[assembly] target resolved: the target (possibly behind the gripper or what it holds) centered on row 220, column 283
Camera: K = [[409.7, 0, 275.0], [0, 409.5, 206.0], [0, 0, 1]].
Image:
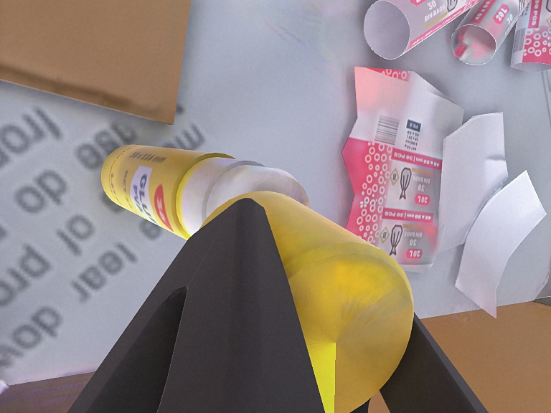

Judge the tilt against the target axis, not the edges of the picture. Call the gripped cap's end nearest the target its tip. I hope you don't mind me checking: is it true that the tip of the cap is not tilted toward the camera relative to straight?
Yes

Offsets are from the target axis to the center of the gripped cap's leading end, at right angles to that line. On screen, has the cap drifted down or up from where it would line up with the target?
Down

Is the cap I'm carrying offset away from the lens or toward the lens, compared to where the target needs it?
It's offset toward the lens.

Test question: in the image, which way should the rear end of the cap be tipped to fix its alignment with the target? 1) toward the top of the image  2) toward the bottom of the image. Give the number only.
1

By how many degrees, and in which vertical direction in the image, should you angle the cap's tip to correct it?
10.5° down
